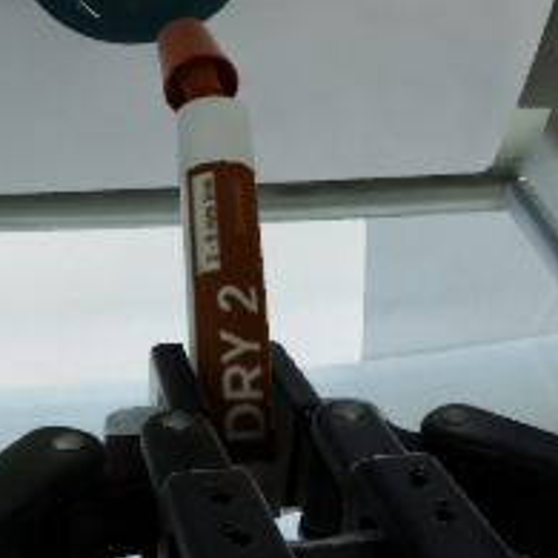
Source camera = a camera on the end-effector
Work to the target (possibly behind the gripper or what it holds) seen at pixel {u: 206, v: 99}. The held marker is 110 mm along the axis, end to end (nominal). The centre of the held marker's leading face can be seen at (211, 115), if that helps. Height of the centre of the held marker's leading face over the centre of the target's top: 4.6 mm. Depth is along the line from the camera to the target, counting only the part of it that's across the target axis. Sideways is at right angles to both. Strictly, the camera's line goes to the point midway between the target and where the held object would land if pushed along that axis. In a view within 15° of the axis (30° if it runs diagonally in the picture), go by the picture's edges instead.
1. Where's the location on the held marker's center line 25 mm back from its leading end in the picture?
(220, 212)
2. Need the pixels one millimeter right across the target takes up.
4.2
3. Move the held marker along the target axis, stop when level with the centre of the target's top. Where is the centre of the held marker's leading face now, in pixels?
(207, 104)
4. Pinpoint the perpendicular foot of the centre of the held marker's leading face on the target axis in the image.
(210, 109)
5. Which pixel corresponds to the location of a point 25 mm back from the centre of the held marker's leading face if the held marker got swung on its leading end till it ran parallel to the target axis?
(237, 181)
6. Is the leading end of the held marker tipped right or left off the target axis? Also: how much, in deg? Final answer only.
13° right
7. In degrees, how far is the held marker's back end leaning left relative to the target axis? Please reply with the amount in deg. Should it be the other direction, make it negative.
13
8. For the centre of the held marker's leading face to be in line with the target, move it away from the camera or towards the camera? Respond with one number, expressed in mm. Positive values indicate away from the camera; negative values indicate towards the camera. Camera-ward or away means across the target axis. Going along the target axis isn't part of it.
-1
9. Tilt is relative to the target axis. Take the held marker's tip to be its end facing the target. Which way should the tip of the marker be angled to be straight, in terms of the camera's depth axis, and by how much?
Away from the camera, 21°
